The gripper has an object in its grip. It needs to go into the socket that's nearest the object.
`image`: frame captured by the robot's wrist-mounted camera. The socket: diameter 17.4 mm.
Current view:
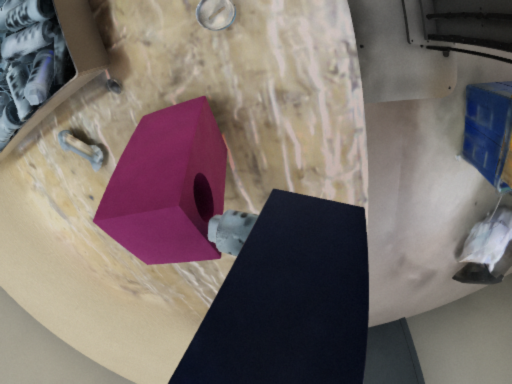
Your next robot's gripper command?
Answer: Tilt the object's rear end 20° toward the top of the picture and 5° further from the camera, pivoting on its leading end. Shift the object 1.00 cm toward the top of the picture and 0.47 cm further from the camera. Then slide it straight in.
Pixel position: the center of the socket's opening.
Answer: [204, 197]
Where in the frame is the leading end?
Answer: [211, 227]
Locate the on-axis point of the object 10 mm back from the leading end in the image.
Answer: [241, 234]
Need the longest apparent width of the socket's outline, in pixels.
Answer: 51
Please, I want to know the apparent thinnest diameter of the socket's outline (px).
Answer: 18
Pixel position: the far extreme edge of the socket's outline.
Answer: [212, 197]
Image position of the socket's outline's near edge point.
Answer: [194, 197]
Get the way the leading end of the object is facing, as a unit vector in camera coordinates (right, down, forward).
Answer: [-0.96, -0.18, 0.23]
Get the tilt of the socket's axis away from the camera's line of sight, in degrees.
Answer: 69
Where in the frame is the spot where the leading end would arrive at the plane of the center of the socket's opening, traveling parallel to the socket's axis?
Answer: [204, 228]
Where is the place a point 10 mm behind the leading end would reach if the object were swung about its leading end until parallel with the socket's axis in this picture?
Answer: [241, 222]
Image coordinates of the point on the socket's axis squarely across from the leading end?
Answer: [211, 196]
